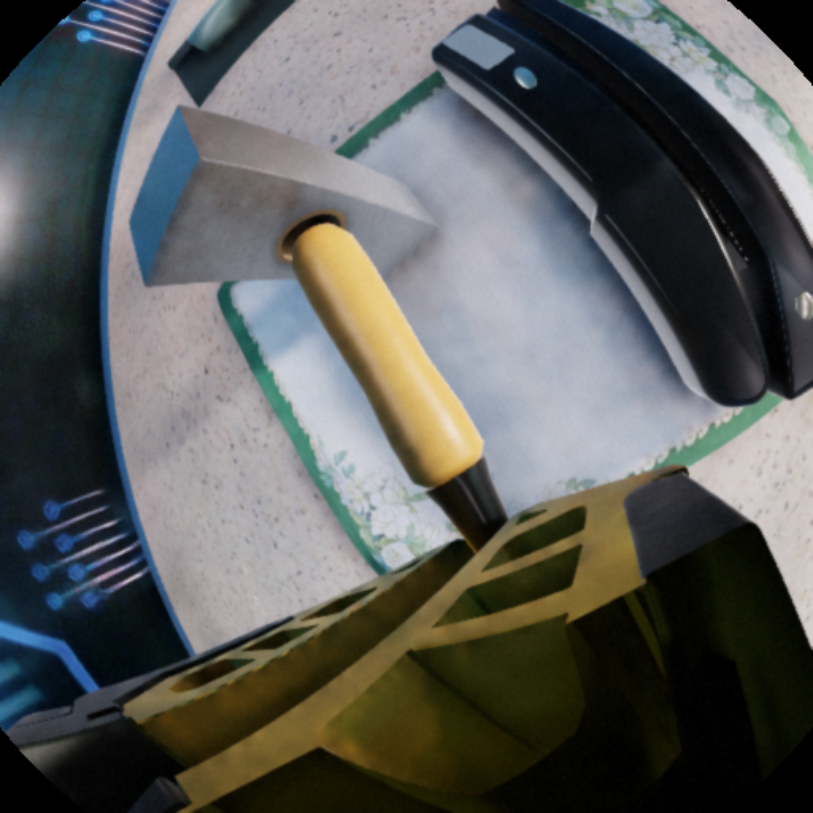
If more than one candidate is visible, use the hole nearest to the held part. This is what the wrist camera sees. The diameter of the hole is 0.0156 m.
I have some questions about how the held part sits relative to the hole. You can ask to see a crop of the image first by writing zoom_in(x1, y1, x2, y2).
zoom_in(190, 70, 540, 420)
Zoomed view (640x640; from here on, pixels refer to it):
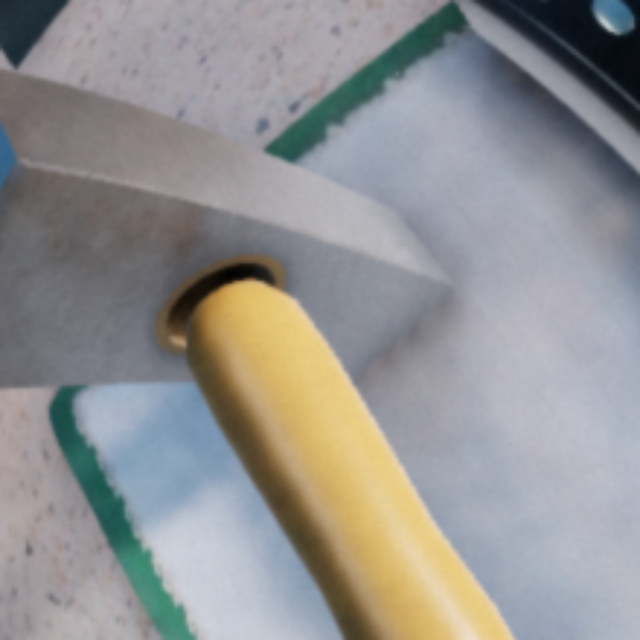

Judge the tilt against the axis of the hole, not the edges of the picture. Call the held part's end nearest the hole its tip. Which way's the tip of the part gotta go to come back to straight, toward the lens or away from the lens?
Toward

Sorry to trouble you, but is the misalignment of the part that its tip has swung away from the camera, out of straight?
Yes

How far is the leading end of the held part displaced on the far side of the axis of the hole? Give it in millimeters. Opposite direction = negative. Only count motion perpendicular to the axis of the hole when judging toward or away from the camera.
-6.8

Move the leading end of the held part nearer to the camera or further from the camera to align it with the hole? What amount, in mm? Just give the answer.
Further, 6.8 mm
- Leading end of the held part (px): (227, 309)
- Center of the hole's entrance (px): (221, 306)
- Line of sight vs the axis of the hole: 56°
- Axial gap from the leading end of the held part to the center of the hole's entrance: 5.3 mm
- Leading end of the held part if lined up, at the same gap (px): (239, 335)
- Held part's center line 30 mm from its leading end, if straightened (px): (357, 520)
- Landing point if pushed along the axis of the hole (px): (208, 279)
